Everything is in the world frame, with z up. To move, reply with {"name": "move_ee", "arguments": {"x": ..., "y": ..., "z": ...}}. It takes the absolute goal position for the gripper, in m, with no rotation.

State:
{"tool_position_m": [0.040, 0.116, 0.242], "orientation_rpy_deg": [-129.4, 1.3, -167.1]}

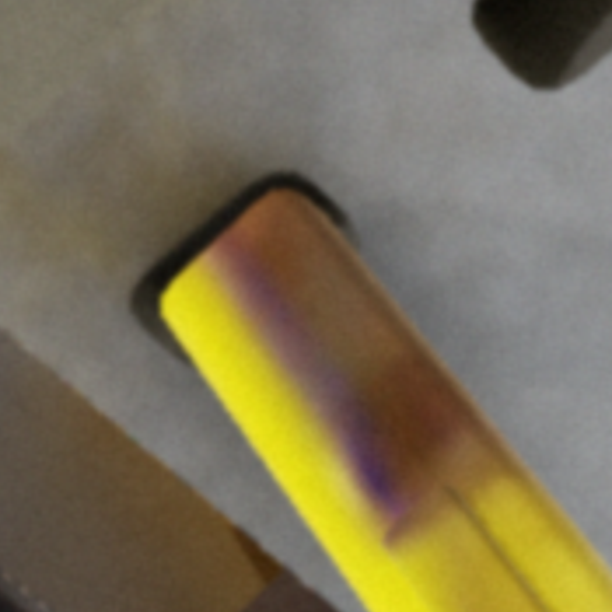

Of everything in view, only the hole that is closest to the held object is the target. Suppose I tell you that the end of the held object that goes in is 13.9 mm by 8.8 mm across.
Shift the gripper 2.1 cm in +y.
{"name": "move_ee", "arguments": {"x": 0.040, "y": 0.137, "z": 0.242}}

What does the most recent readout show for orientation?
[-129.4, 1.3, -167.1]
